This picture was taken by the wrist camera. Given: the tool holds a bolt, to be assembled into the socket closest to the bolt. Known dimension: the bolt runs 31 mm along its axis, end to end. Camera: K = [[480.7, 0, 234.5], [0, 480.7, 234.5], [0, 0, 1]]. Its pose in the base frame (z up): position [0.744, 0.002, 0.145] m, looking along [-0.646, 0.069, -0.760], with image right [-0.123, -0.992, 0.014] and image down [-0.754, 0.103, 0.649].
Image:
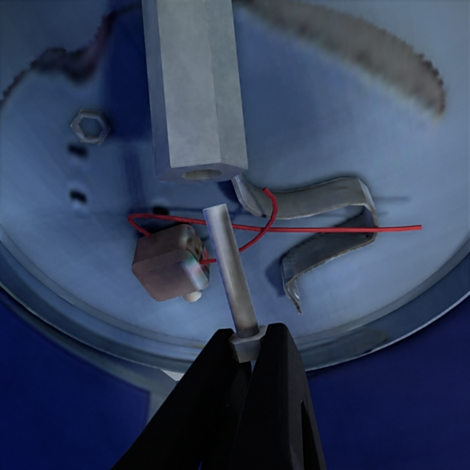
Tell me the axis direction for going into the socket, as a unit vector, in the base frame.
[0.69, 0.00, -0.72]
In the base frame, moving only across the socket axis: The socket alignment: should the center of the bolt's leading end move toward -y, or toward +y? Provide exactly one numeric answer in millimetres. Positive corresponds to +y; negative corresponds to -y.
1.9
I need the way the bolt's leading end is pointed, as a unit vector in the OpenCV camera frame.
[-0.26, -0.96, -0.12]
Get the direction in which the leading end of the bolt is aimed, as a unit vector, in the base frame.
[0.83, 0.15, -0.53]
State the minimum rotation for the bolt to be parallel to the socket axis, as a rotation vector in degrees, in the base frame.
[-6, 13, -6]
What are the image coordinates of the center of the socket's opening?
[201, 174]
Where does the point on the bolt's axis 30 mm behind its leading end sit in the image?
[252, 347]
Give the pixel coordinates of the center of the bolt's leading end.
[214, 206]
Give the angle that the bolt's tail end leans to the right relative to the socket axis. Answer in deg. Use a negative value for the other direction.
10
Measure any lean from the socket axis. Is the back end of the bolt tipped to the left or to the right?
right
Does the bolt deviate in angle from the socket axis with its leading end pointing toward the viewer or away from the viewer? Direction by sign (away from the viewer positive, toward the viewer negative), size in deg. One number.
-12
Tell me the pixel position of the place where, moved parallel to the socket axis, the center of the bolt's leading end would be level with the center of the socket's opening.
[211, 174]
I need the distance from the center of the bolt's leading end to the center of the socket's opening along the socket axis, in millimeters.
6.7 mm
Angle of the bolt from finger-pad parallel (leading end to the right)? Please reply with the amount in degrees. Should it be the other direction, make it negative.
-3
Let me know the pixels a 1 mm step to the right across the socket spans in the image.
5.0
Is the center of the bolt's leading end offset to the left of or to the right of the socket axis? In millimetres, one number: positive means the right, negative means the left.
1.9
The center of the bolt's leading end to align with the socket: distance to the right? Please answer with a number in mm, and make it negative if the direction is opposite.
-1.9
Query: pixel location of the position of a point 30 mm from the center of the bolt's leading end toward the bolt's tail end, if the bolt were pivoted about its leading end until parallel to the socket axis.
[228, 360]
